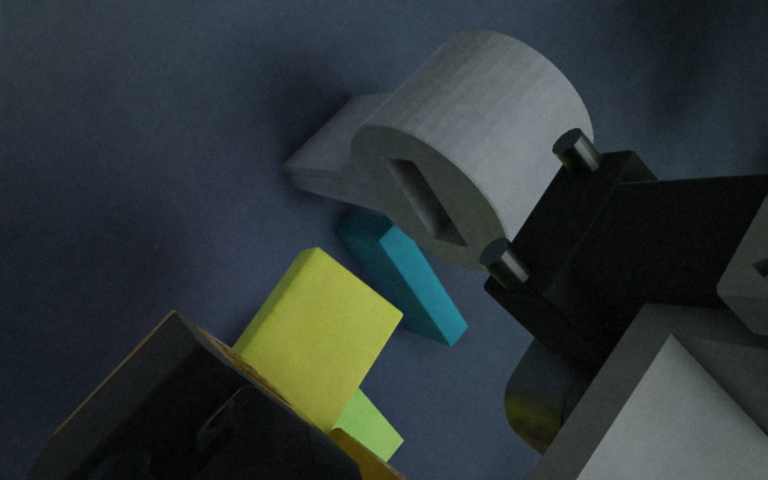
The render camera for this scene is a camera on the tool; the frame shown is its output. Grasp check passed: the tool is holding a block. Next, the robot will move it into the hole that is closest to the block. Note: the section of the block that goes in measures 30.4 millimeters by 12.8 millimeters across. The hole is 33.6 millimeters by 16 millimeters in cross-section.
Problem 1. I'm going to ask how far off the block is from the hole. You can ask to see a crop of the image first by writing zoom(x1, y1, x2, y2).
zoom(180, 50, 550, 420)
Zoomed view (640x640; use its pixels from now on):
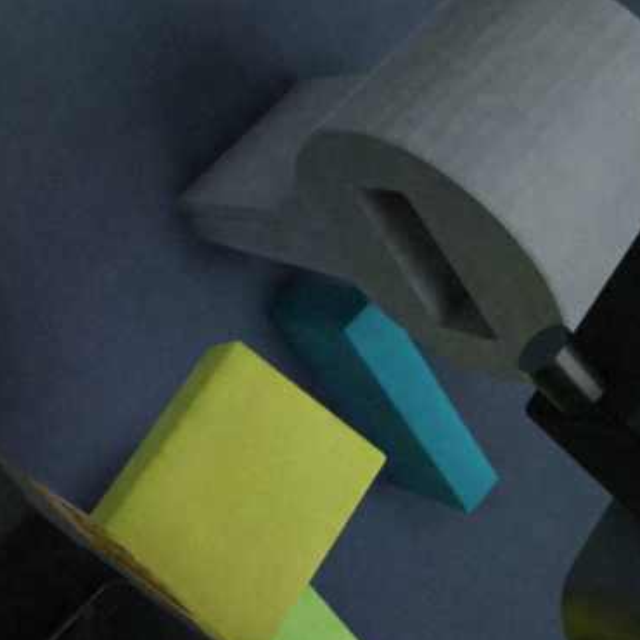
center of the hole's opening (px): (424, 264)
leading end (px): (299, 399)
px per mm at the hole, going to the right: 6.0
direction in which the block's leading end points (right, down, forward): [0.52, -0.78, 0.34]
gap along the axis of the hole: 32.3 mm
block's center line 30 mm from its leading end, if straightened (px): (167, 545)
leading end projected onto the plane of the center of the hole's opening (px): (426, 259)
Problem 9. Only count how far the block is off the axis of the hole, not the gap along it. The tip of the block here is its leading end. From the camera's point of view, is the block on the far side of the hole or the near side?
The near side
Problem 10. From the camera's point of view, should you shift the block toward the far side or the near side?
The far side
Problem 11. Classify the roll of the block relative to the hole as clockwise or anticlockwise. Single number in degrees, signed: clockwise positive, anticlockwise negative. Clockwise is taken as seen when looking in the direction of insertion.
-20
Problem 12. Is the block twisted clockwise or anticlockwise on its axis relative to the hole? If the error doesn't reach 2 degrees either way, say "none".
anticlockwise
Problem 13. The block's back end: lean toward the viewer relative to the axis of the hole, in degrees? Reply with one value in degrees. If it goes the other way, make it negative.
-1
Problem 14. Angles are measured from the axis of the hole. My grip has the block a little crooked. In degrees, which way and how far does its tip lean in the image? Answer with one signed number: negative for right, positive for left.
8°
